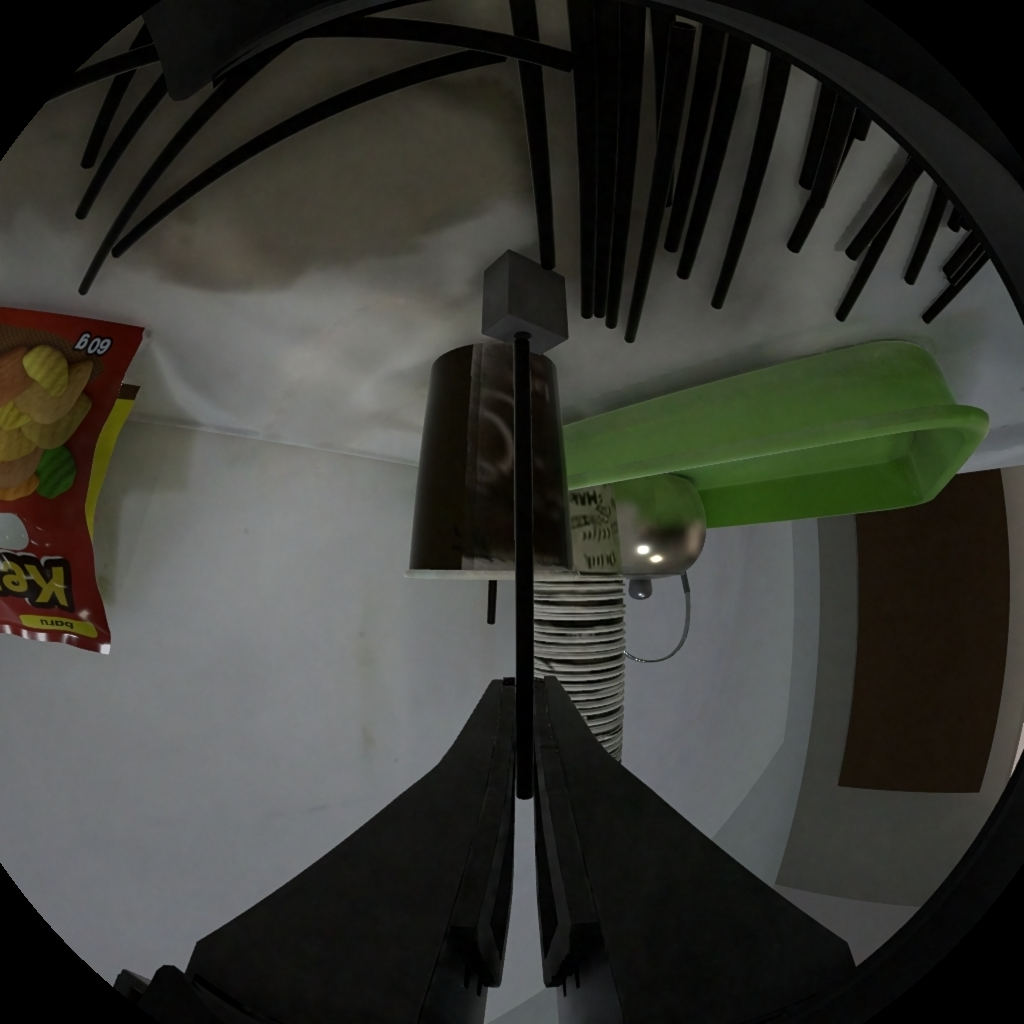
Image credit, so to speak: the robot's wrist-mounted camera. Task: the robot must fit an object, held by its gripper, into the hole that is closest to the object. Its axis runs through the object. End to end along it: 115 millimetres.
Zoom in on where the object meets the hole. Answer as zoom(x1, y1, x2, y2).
zoom(470, 290, 650, 470)
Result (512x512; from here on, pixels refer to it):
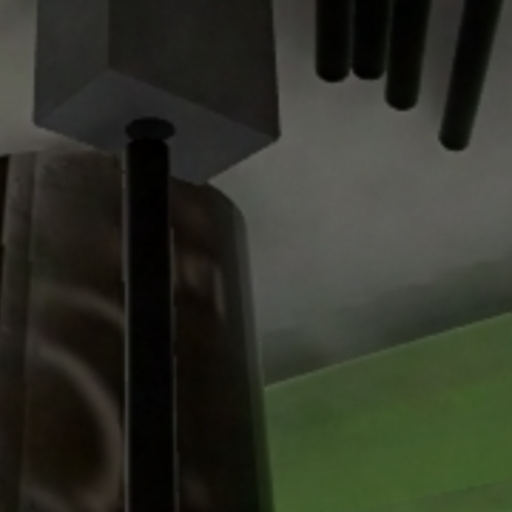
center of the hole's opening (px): (150, 130)
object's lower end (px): (146, 149)
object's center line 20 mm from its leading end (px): (149, 345)
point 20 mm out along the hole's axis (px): (151, 319)
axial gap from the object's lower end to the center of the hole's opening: 3.7 mm
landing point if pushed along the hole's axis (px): (146, 116)
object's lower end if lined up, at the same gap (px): (150, 163)
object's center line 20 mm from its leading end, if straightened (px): (147, 347)
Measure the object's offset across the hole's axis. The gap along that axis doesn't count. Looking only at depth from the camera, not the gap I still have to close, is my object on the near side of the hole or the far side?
It's on the near side.
